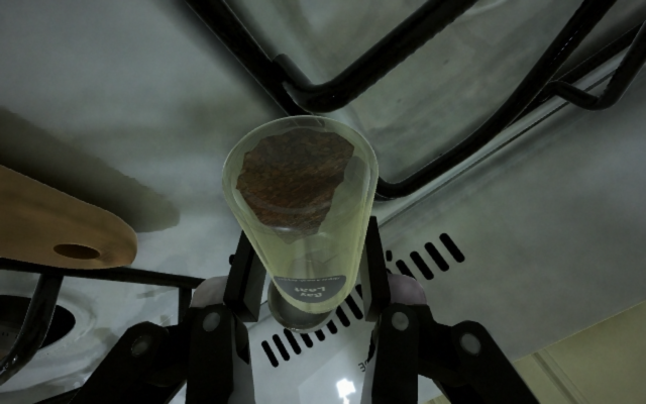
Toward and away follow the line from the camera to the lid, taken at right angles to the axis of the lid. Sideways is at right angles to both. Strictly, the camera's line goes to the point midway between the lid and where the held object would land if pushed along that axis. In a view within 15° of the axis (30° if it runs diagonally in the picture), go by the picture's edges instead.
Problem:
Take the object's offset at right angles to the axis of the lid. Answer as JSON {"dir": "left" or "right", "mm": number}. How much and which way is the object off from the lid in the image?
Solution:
{"dir": "right", "mm": 11}
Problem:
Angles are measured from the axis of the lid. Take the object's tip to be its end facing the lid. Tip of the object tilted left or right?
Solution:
Left
